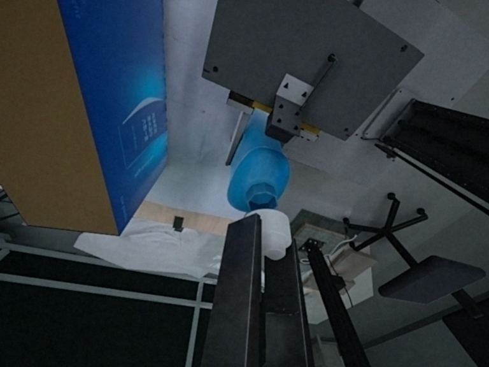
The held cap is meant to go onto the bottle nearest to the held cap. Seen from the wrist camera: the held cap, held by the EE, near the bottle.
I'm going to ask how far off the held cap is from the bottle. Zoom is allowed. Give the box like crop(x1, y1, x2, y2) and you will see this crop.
crop(220, 170, 330, 280)
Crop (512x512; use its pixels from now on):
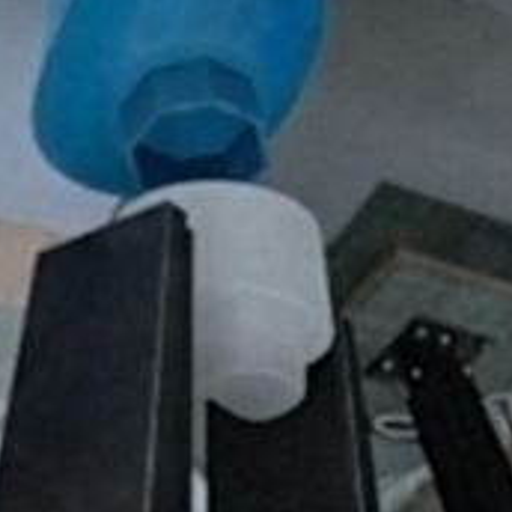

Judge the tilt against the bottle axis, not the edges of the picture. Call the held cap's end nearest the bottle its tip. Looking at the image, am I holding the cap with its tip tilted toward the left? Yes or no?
No

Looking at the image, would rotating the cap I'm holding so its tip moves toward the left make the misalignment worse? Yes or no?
No

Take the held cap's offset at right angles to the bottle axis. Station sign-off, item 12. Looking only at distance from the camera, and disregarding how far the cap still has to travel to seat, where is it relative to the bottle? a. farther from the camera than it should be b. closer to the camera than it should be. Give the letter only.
b

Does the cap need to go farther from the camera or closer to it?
Farther from the camera, by 2.1 mm.

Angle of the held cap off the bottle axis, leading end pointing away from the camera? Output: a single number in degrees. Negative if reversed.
-13

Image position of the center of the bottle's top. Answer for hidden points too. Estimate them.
[197, 157]

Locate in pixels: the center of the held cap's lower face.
[215, 238]

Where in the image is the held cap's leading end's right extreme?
[319, 235]

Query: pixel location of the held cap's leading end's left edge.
[114, 240]

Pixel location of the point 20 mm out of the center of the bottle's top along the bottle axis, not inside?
[212, 243]

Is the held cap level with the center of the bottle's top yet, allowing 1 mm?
No

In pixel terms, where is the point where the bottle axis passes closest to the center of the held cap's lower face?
[213, 247]

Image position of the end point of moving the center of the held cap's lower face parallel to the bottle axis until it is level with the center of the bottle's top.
[199, 148]
